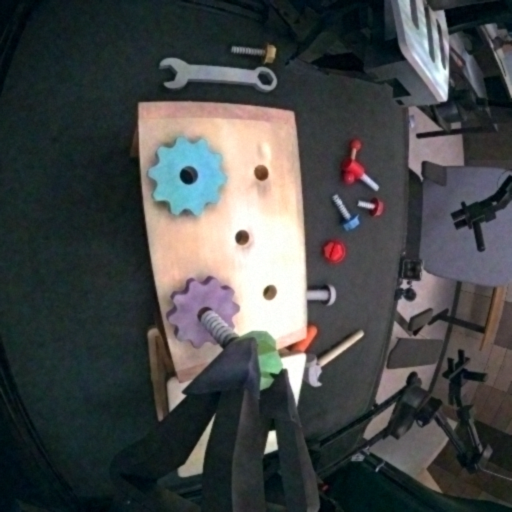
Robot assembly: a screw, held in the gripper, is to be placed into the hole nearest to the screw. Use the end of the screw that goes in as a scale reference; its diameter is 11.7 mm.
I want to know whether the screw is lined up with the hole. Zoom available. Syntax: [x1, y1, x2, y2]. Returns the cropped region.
[160, 280, 260, 380]
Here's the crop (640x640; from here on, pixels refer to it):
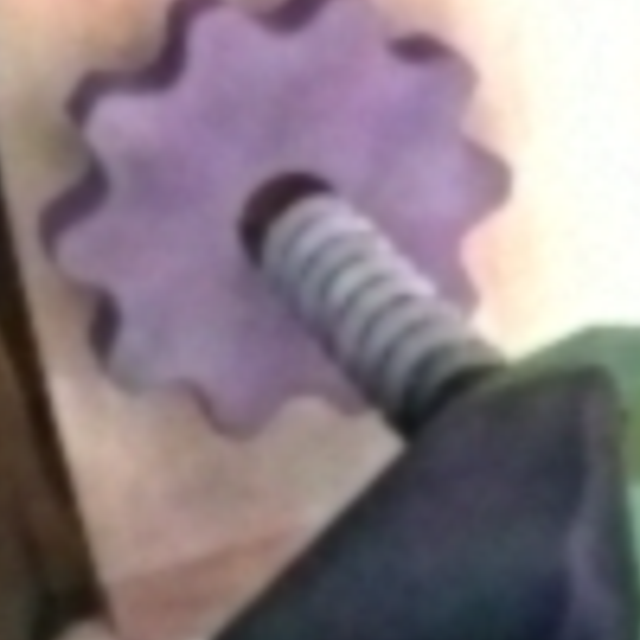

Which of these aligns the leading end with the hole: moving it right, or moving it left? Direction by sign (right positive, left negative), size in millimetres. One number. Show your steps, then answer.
Leading end at (306, 237), hole at (291, 224)
Gap along the axis ≈ 16.7 mm
Pushed straight in, it lands at (255, 182)
Its miss has a component of 33.3 px left
Scale that way ≈ 8.85 px/mm
Offset = 33.3 / 8.85 = 3.8 mm
=> 3.8

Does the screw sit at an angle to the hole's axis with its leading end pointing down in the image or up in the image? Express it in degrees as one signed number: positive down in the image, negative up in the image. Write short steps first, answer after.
Leading end at (306, 237)
20 mm back along its center line: (402, 341)
If it were straight, that would be at (380, 316)
The difference has a component of 31.0 px down in the image
At about 10.01 px/mm, that's 31.0 / 10.01 = 3.1 mm
Its tail end leans asin(3.1 / 20) = 9° that way, so its leading end points up in the image
=> -9

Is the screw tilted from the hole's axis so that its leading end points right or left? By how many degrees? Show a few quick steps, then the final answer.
Leading end at (306, 237)
20 mm back along its center line: (402, 341)
If it were straight, that would be at (380, 316)
The difference has a component of 22.0 px right
At about 10.63 px/mm, that's 22.0 / 10.63 = 2.1 mm
Its tail end leans asin(2.1 / 20) = 6° that way, so its leading end points left
=> 6° left

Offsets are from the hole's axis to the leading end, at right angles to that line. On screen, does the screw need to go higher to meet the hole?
No
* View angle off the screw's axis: 39°
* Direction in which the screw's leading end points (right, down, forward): [-0.57, -0.29, 0.77]
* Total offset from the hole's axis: 6.8 mm
